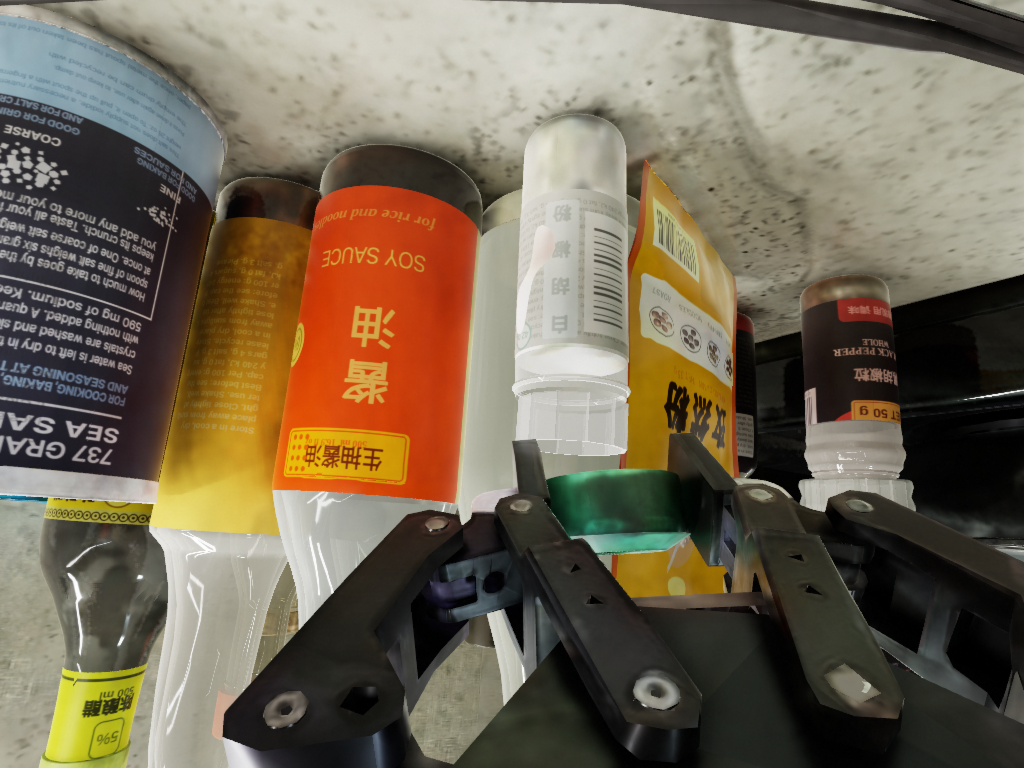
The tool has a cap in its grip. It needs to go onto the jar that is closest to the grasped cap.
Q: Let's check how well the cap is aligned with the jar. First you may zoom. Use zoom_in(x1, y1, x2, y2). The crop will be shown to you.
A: zoom_in(470, 310, 830, 670)
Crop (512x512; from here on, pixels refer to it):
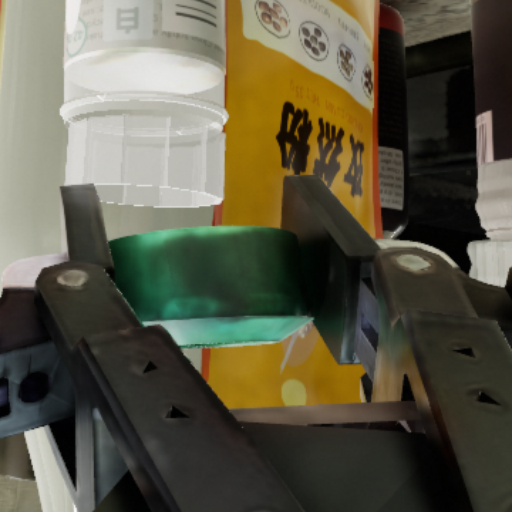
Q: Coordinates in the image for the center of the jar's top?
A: x=142, y=197
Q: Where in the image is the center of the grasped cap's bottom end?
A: x=193, y=243
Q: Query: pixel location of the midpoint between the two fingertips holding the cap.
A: x=186, y=218
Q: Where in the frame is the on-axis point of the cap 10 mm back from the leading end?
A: x=198, y=294
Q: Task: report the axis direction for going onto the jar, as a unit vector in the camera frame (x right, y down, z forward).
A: [0.07, -0.97, 0.24]
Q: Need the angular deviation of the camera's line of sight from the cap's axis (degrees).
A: 82 deg
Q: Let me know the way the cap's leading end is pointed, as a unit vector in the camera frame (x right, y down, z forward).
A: [-0.04, -0.95, 0.32]
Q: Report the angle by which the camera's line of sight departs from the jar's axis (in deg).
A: 82 deg
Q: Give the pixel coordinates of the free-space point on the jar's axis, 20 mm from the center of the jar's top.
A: x=138, y=287
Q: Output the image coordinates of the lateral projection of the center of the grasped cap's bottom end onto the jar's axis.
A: x=140, y=246
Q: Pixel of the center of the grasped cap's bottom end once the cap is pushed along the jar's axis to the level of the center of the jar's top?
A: x=195, y=188
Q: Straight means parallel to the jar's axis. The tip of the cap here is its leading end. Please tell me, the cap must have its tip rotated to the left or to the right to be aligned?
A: To the right.
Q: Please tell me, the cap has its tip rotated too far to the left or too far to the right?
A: Too far to the left.
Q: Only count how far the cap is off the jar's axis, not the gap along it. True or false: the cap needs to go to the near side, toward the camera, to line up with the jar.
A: False
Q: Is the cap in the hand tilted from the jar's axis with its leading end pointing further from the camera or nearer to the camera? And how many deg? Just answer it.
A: further, 4 deg
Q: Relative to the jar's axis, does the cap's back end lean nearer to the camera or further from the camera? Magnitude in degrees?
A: nearer, 4 deg
